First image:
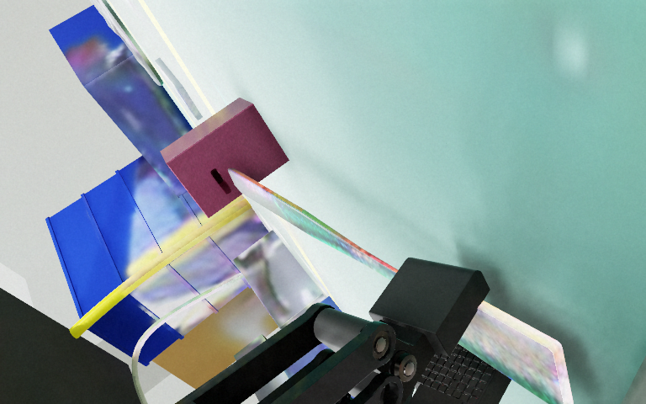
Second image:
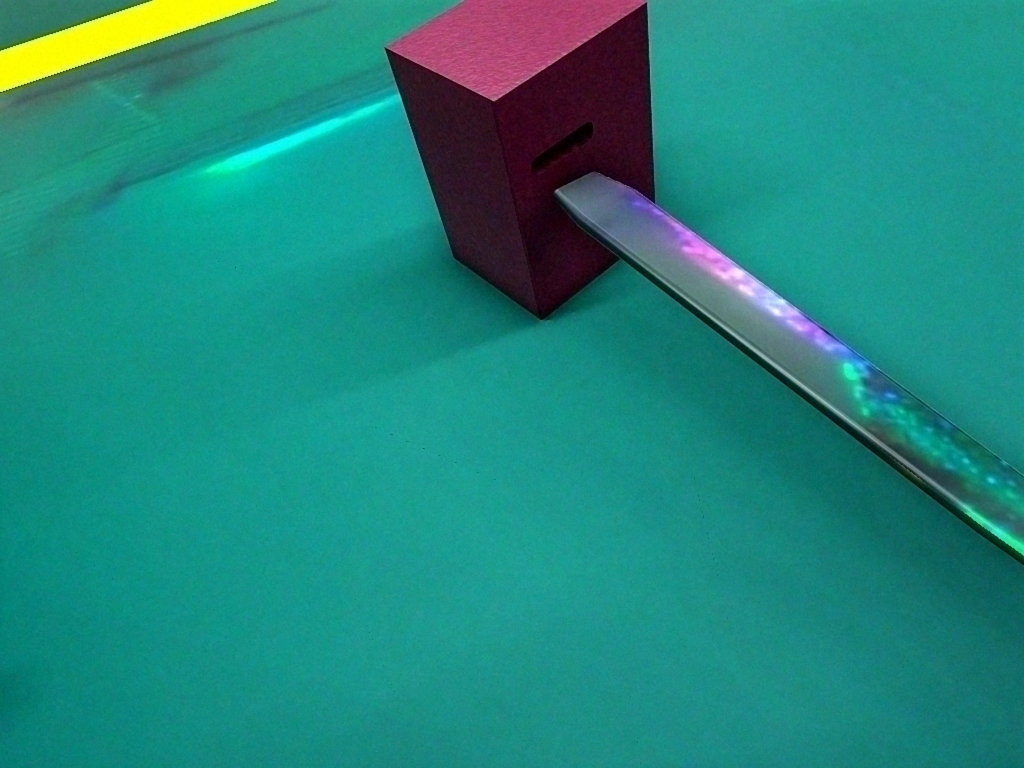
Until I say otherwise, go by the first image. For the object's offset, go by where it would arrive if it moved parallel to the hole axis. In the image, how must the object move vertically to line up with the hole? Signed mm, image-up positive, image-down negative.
-2.3 mm

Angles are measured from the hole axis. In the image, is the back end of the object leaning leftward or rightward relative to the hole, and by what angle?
Rightward, 7°

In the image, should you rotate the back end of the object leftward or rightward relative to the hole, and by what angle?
Leftward, 7°

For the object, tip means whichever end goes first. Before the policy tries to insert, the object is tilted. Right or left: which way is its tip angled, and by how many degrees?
Left, 7 degrees

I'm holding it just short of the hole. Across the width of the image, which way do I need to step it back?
To the left.

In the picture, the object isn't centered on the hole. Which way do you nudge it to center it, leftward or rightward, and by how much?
Leftward, 5.1 mm

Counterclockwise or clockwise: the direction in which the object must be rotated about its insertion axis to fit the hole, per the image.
counterclockwise

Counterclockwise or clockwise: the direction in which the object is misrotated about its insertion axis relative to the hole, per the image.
clockwise

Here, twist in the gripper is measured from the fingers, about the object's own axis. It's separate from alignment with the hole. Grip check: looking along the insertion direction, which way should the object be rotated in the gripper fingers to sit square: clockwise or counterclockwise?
Counterclockwise

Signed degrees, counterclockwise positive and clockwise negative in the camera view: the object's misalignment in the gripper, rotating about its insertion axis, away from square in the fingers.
-11°

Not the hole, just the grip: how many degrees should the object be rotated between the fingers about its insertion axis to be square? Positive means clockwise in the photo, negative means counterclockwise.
-11°
